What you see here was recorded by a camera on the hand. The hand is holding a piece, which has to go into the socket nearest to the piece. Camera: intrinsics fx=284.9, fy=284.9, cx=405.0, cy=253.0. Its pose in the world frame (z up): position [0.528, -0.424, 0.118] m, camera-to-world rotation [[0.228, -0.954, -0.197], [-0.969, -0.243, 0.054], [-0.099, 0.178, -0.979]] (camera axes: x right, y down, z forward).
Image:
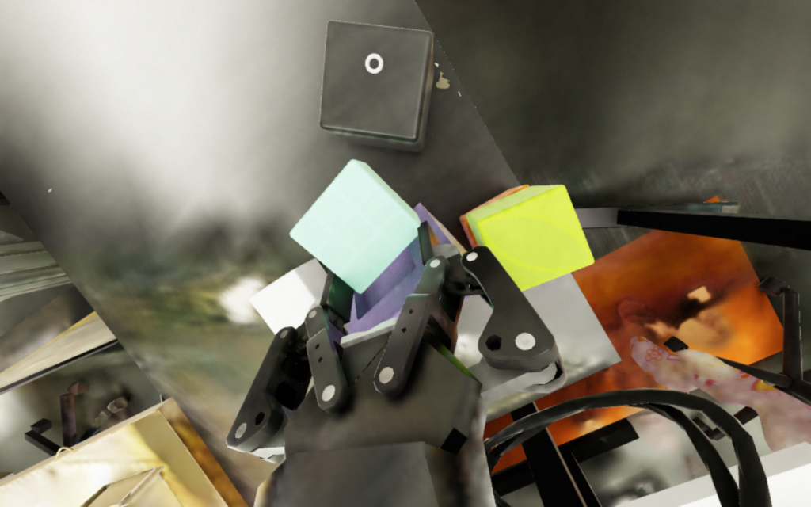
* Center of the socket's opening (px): [380, 273]
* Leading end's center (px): [392, 251]
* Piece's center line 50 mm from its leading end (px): [338, 203]
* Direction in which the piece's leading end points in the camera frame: [0.73, 0.65, 0.20]
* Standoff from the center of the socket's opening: 15 mm
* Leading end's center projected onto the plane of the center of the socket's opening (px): [406, 263]
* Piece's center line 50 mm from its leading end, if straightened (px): [338, 207]
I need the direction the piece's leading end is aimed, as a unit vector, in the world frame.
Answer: [-0.50, -0.85, -0.16]
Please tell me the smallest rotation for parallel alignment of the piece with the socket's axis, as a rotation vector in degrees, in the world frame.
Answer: [16, -9, -2]
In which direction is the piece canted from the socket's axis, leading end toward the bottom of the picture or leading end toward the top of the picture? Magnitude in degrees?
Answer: Down, 3 degrees
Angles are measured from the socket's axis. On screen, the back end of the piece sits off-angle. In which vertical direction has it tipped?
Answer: Up
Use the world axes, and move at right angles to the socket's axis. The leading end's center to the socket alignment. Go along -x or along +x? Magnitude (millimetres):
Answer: -x, 17 mm
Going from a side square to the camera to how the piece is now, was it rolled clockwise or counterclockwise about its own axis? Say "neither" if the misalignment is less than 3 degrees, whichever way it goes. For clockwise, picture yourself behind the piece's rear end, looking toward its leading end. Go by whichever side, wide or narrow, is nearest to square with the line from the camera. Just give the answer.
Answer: Clockwise
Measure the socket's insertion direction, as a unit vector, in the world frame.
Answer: [-0.48, -0.75, -0.46]
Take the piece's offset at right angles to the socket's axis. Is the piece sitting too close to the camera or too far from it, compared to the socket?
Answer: Too close
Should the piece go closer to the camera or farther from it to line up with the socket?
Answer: Farther
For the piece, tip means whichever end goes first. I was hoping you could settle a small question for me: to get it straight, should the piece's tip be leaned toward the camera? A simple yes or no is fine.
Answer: No
